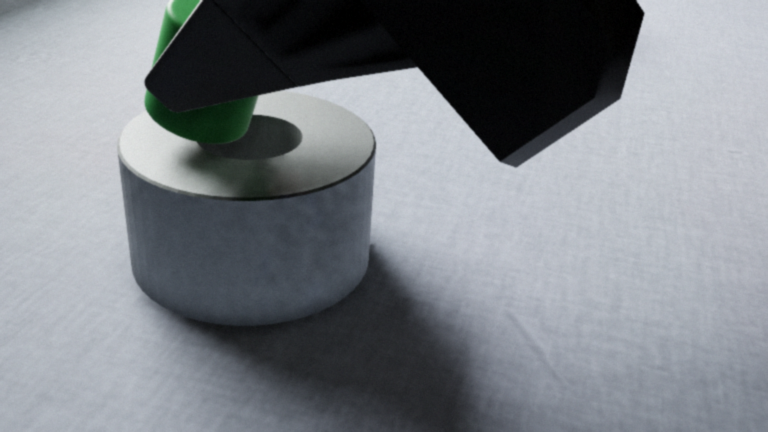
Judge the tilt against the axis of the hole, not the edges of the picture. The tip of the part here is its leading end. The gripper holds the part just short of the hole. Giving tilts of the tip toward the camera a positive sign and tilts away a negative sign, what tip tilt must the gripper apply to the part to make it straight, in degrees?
+7°
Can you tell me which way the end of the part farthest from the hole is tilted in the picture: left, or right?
Right
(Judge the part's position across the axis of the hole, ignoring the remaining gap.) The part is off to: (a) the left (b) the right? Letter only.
a
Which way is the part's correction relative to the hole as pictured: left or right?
Right
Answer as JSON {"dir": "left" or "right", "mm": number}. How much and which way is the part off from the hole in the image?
{"dir": "left", "mm": 14}
